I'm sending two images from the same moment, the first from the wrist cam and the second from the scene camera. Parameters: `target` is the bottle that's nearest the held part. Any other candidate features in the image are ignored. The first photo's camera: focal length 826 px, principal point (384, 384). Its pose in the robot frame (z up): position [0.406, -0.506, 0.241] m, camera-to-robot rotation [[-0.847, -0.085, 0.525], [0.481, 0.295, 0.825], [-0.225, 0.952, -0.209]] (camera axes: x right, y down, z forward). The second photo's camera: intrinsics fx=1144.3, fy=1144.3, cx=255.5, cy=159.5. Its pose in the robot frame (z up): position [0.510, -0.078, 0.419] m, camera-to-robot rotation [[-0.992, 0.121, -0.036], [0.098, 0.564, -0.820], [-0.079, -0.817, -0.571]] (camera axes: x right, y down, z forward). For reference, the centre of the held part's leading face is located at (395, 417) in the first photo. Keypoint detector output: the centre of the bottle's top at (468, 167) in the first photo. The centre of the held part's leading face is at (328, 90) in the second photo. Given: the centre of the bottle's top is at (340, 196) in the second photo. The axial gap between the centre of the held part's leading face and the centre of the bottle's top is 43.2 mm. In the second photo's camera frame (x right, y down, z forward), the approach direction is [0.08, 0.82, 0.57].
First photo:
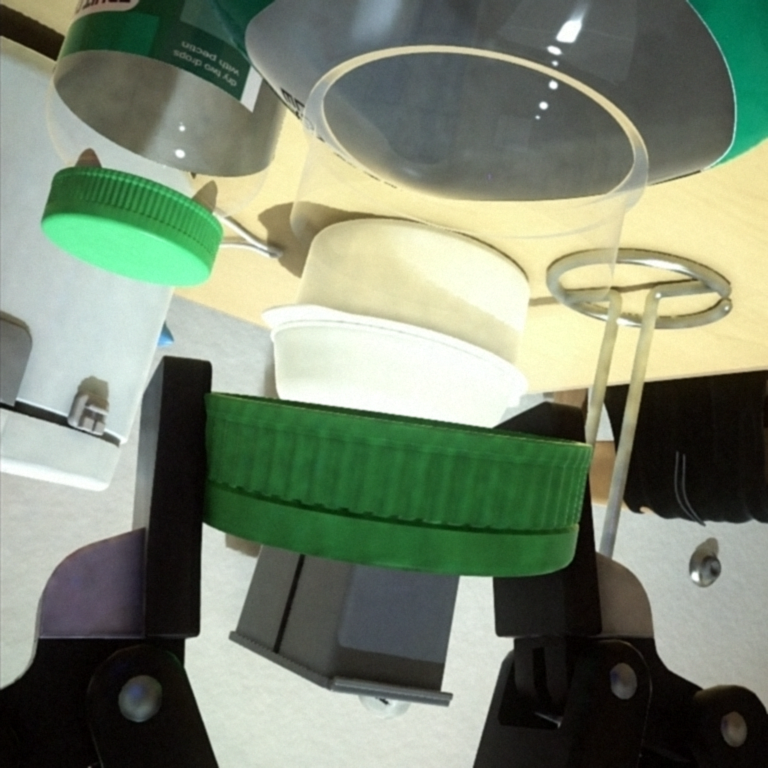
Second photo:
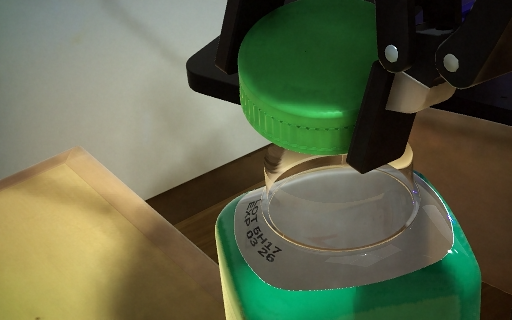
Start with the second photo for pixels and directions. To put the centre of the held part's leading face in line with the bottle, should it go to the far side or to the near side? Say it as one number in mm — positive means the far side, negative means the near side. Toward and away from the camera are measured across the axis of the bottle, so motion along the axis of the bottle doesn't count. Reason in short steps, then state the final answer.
The second photo: leading end at (328, 90), bottle at (340, 196)
The first photo: leading end at (395, 417), bottle at (468, 167)
Let g be the gap along the axis, d the offset away from the second photo's camera, and s the offset to the right in the second photo
s ≈ -2.2 mm
In the second photo it looks 35.3 mm out along the axis: 0.8 g + 0.6 d = 35.3
In the first photo it looks 38.1 mm out along the axis: 0.89 g - 0.43 d - 0.18 s = 38.1
Solving: g = 43.1 mm, d = 1.4 mm
So: -1.4
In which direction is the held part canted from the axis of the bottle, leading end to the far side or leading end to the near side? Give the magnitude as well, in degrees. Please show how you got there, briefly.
Leading end at (328, 90)
10 mm back along its center line: (327, 68)
If it were straight, that would be at (327, 64)
The difference has a component of 3.3 px to the near side
At about 1.56 px/mm, that's 3.3 / 1.56 = 2.1 mm
Its back end leans asin(2.1 / 10) = 12° that way, so its leading end points to the far side
So: far side, 12 degrees
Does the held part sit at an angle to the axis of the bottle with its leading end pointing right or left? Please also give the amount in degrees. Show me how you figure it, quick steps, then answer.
Leading end at (328, 90)
10 mm back along its center line: (327, 68)
If it were straight, that would be at (327, 64)
The difference has a component of 0.2 px right
At about 3.07 px/mm, that's 0.2 / 3.07 = 0.1 mm
Its back end leans asin(0.1 / 10) = 1° that way, so its leading end points left
So: left, 1 degree
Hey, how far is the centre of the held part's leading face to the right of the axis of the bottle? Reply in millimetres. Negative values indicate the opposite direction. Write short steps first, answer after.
Leading end at (328, 90), bottle at (340, 196)
Gap along the axis ≈ 43.2 mm
Pushed straight on, it lands at (333, 194)
Its miss has a component of 6.2 px left
Scale that way ≈ 2.84 px/mm
Offset = 6.2 / 2.84 = 2.2 mm
So: -2.2
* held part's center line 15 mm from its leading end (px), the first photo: (381, 514)
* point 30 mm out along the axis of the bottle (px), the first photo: (429, 340)
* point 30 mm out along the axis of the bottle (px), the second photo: (336, 125)
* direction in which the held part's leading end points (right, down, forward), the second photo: [0.08, 0.68, 0.73]
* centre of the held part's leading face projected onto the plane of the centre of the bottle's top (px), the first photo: (453, 163)
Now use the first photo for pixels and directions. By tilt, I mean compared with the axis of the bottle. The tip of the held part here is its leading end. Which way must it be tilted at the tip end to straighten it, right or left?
right
